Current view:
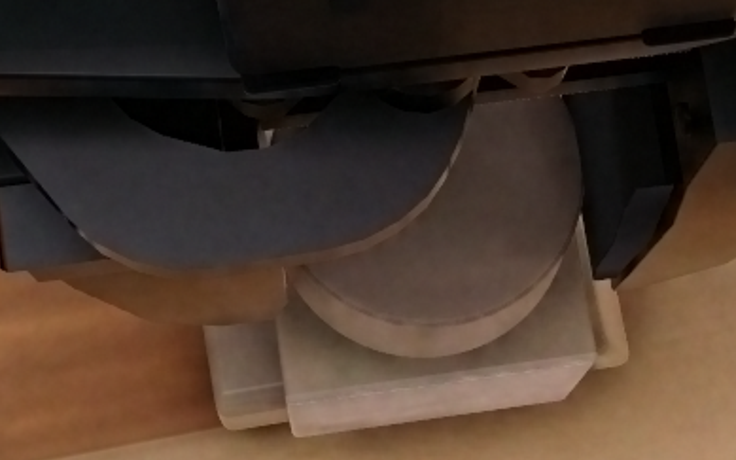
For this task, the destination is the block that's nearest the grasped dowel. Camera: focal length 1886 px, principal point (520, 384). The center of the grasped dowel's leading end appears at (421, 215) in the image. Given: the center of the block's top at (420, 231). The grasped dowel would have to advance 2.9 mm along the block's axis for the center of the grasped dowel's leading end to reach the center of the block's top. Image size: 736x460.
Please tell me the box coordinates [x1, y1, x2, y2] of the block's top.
[242, 65, 600, 406]
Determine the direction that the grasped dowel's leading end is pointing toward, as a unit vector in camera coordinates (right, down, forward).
[-0.09, 0.17, 0.98]
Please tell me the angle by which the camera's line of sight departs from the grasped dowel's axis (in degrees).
15 degrees
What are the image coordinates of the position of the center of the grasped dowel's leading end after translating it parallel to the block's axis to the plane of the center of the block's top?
(420, 225)
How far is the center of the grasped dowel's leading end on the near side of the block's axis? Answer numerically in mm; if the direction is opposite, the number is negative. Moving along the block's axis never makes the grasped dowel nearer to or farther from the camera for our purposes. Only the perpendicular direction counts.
-0.6
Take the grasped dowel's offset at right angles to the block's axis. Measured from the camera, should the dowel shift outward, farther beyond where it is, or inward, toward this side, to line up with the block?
Inward
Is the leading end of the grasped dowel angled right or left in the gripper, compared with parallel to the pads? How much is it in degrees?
Unclear from this view: somewhere between 17 degrees left and 17 degrees right. A closer look or another angle would help.
